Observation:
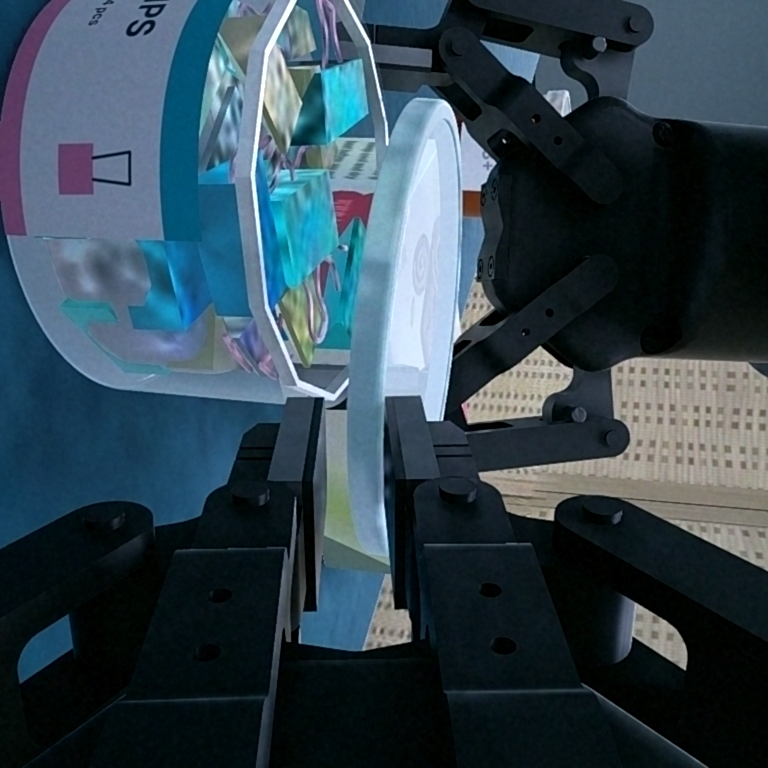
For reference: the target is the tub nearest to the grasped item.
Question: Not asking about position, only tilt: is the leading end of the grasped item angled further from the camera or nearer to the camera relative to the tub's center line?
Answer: nearer

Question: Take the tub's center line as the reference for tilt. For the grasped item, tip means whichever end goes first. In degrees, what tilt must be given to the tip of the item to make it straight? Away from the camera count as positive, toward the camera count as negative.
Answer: +5°

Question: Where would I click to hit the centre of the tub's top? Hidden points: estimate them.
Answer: (337, 199)

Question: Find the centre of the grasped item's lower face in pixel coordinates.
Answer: (403, 330)

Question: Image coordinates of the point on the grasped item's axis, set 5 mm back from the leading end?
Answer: (424, 332)

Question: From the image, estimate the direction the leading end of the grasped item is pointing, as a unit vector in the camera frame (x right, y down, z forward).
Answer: [-0.98, -0.11, 0.19]

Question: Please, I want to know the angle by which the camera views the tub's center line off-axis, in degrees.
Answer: 71 degrees

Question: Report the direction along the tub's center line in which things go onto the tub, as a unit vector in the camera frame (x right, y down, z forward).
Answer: [-0.96, -0.06, 0.28]

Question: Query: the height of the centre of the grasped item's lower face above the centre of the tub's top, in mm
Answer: 17.5 mm

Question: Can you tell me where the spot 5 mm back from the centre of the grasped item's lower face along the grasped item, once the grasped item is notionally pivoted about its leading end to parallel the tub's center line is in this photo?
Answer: (424, 331)

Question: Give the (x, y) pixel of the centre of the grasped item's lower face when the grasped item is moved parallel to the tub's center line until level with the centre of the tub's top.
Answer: (331, 327)
